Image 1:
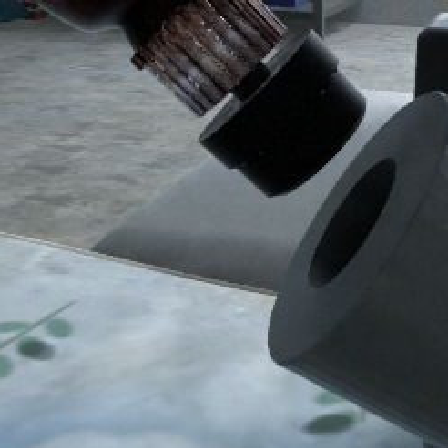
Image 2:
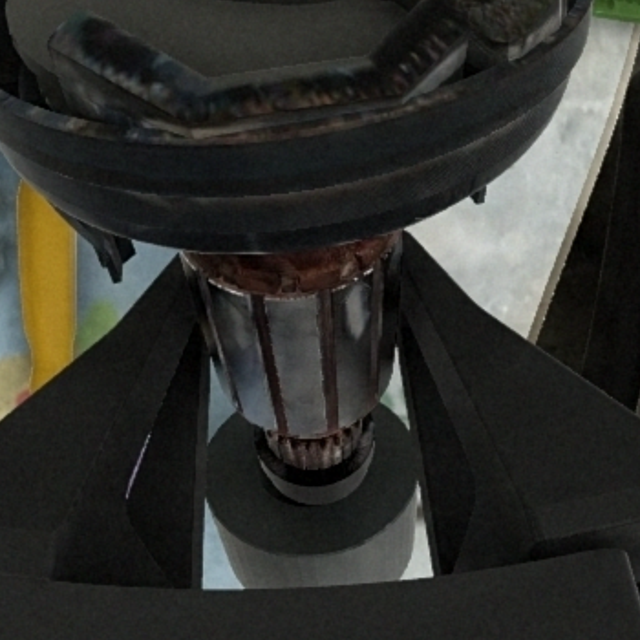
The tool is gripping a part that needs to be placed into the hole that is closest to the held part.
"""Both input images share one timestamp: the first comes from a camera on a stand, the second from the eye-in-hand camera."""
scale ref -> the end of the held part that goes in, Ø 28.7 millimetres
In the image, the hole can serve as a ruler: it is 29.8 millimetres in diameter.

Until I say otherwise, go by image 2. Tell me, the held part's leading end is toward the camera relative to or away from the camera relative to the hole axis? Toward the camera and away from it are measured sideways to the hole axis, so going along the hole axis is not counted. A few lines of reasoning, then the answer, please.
Image 2: leading end at [317, 459], hole at [309, 462]
Image 1: leading end at [319, 150], hole at [350, 222]
Let g be the gap along the axis, d the offset away from image 2's camera, and s the offset to the right in image 2
s ≈ 2.2 mm
In image 2 it looks 0.6 mm out along the axis: 0.58 g + 0.81 d - 0.01 s = 0.6
In image 1 it looks 12.0 mm out along the axis: 0.97 g + 0.06 d + 0.25 s = 12.0
Solving: g = 12.3 mm, d = -8.0 mm
Answer: Toward

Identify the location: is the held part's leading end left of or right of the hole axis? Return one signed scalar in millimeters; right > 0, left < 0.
+2.2

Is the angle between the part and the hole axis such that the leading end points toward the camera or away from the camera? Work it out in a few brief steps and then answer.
Leading end at [317, 459]
50 mm back along its center line: [305, 360]
If it were straight, that would be at [300, 320]
The difference has a component of 35.8 px toward the camera
At about 3.38 px/mm, that's 35.8 / 3.38 = 10.6 mm
Its tail end leans asin(10.6 / 50) = 12° that way, so its leading end points away from the camera
Answer: Away
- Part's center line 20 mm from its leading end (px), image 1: [241, 72]
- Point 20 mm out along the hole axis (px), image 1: [261, 167]
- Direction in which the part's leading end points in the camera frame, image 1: [0.66, 0.65, 0.39]
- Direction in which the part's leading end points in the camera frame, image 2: [0.05, 0.75, 0.65]
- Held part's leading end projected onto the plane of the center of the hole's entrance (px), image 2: [320, 485]
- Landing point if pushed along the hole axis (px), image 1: [373, 185]

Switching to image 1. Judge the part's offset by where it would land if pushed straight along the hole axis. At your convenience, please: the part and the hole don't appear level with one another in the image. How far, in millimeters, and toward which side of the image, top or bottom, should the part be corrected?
Toward the bottom, 8.4 mm

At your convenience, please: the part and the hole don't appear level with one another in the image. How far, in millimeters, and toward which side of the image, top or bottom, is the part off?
Toward the top, 8.4 mm
